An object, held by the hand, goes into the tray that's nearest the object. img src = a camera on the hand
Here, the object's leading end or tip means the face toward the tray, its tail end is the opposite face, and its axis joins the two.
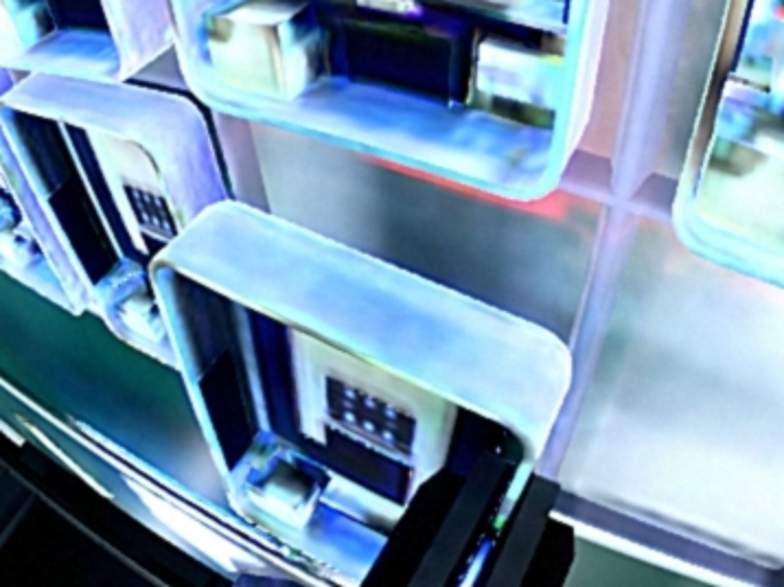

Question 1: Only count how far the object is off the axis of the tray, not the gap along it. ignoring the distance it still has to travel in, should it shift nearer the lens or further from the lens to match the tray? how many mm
further from the lens, 5.7 mm
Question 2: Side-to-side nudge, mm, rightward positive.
-5.0 mm
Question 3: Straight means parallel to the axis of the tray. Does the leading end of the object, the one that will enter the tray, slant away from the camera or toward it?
away
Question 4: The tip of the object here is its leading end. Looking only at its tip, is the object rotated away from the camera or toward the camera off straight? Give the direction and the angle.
Away from the camera, 4°
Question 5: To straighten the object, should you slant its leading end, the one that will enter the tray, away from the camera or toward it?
toward
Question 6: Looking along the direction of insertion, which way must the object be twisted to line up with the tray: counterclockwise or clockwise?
counterclockwise
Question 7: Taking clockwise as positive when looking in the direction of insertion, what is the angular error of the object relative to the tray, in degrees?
5°
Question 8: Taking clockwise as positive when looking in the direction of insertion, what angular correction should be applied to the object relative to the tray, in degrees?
-5°
